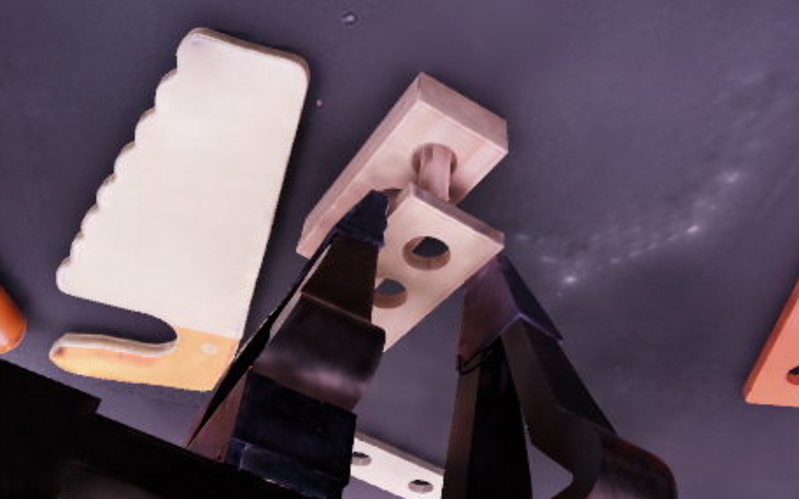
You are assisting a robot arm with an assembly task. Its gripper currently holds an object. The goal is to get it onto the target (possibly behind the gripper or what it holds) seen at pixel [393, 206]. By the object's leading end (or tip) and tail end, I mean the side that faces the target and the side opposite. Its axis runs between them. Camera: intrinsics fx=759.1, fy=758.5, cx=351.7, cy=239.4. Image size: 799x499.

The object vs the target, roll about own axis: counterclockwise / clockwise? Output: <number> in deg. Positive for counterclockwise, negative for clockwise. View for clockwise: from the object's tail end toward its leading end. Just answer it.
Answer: -1

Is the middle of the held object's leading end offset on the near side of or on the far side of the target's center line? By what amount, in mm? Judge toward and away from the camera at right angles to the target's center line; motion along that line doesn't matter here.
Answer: 9.1 mm to the far side

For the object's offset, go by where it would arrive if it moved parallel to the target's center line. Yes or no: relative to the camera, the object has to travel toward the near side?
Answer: Yes

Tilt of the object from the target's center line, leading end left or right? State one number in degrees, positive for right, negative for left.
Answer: 0

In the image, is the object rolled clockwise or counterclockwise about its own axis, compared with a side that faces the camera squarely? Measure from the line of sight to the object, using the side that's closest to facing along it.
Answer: clockwise
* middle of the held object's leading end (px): (384, 281)
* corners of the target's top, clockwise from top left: (418, 97), (510, 152), (373, 292), (294, 252)
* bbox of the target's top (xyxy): [294, 97, 510, 292]
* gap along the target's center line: 21.7 mm
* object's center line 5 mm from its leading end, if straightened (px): (382, 294)
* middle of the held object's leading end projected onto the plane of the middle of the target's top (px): (390, 229)
